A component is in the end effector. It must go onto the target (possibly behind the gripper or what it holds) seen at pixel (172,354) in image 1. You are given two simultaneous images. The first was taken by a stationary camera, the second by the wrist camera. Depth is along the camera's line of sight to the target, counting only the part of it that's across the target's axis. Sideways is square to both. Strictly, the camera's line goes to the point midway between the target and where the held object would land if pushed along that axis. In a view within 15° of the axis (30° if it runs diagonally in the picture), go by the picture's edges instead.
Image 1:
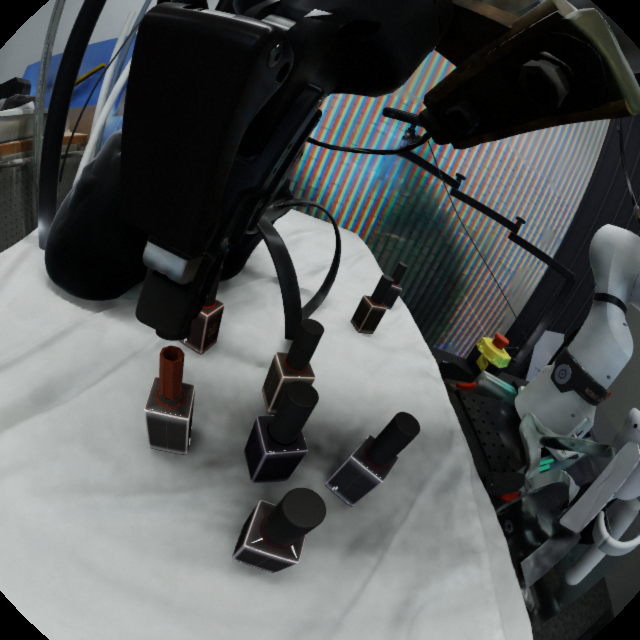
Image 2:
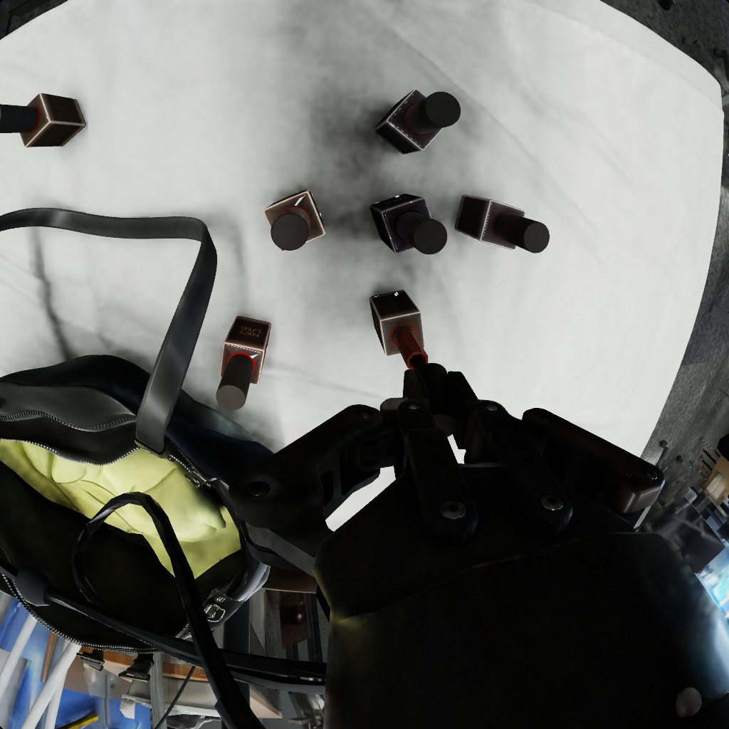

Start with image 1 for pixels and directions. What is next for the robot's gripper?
Swing the component's tail end 4° to the right and 12° toward the viewer, pivoting on its leading end. Shift the component 2.6 mm away from the viewer. Then push it straight on.
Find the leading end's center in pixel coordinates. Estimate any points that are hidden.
(173, 332)
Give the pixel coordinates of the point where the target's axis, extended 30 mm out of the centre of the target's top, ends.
(176, 303)
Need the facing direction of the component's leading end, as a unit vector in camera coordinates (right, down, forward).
[-0.22, 0.91, 0.35]
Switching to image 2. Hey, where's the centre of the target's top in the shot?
(417, 361)
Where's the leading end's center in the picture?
(430, 375)
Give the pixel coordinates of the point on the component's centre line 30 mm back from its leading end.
(437, 419)
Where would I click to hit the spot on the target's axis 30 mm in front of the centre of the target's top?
(434, 393)
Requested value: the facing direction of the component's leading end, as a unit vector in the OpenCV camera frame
[0.04, -0.62, 0.78]
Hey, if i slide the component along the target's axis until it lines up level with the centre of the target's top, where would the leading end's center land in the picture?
(422, 360)
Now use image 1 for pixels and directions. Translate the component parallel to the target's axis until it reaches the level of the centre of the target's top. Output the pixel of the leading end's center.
(171, 357)
